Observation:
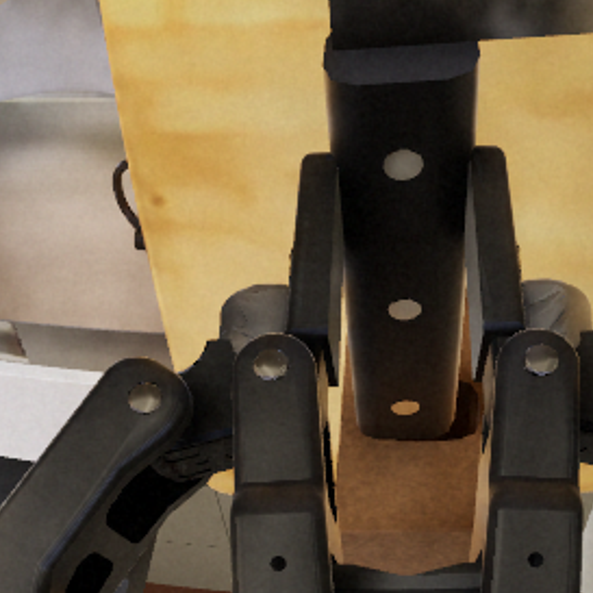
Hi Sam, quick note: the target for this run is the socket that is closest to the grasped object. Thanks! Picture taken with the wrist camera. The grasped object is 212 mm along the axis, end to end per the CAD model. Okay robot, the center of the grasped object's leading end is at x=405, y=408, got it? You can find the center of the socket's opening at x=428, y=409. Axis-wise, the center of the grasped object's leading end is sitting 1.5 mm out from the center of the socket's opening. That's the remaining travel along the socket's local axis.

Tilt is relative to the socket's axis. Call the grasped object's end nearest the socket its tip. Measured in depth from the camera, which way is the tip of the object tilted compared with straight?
Away from the camera
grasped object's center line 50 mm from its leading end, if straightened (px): x=401, y=272
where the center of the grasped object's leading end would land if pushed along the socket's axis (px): x=405, y=411
